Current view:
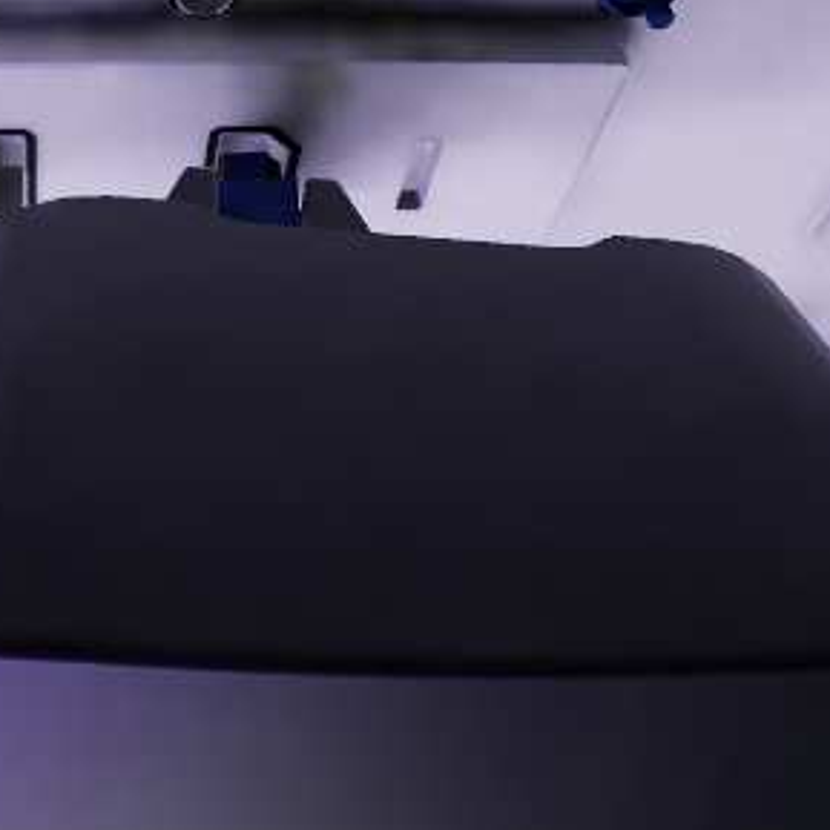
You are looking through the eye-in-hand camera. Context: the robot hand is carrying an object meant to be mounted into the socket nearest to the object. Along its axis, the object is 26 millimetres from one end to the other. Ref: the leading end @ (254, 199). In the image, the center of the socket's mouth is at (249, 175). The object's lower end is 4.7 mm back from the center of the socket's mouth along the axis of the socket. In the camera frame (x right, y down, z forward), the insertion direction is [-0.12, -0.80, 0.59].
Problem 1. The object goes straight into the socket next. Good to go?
Not yet. Tilt the object's rear end 4.2° to the right and 18.4° further from the camera, pivoting on its leading end. Then slide it straight in.

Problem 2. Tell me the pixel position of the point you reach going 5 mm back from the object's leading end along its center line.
(254, 219)

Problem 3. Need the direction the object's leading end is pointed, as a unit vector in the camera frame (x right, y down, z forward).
[0.00, -0.59, 0.81]

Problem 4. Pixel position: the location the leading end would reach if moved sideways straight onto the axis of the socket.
(253, 201)

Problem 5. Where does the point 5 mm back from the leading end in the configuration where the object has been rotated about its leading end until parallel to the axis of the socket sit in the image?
(258, 227)

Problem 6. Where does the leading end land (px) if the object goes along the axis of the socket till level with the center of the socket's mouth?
(250, 174)

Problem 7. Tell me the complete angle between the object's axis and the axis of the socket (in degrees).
18.9
